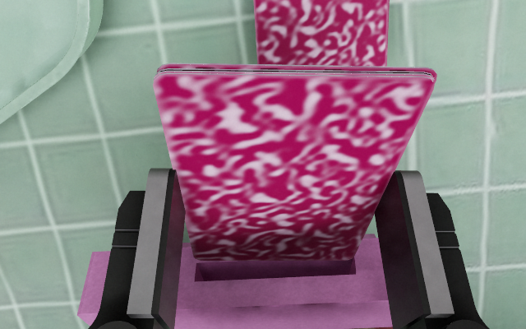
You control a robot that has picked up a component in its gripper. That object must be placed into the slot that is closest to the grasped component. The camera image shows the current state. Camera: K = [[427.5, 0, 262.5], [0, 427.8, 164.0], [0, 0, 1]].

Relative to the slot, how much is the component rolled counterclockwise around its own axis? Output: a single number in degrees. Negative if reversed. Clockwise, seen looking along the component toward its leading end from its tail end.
-0.6
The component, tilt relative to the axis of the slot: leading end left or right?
Left
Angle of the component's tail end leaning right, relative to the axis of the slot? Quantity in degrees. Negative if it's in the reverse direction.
5.1
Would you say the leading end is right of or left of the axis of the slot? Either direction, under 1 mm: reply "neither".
neither
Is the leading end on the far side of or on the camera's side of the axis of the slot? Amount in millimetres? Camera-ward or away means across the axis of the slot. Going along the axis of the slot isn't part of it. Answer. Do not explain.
Camera's side, 2 mm
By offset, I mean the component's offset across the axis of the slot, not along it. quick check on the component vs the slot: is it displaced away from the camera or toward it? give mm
toward the camera, 2 mm
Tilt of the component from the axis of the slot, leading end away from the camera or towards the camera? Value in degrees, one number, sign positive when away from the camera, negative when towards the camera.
1.4
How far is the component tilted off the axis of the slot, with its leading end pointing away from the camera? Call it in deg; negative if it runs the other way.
1.4
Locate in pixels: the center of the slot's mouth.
[274, 268]
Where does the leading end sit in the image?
[274, 258]
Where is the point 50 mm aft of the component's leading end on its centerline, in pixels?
[283, 179]
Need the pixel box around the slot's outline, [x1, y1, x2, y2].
[194, 255, 357, 281]
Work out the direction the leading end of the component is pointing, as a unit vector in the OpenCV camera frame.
[-0.03, 0.60, 0.80]
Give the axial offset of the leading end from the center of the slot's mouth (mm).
14 mm
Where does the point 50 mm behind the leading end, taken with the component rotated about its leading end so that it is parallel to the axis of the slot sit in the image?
[267, 176]
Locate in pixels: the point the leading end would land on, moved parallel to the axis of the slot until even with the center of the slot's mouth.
[275, 273]
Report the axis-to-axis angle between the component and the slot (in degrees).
5.3°
